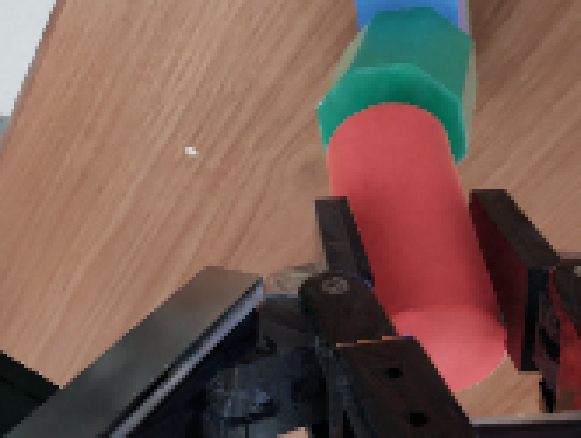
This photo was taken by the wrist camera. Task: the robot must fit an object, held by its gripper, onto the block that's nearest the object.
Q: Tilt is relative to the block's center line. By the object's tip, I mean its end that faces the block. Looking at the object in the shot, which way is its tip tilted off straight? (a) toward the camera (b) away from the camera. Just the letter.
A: a
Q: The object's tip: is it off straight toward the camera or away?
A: Toward, by 7°.
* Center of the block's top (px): (390, 132)
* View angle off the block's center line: 30°
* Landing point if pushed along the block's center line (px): (391, 132)
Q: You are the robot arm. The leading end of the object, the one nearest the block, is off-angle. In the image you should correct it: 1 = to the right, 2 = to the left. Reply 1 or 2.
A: 1
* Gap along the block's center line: 9 mm
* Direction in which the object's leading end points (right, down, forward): [-0.03, -0.67, 0.74]
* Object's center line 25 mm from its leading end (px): (402, 222)
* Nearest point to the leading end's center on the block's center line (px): (385, 150)
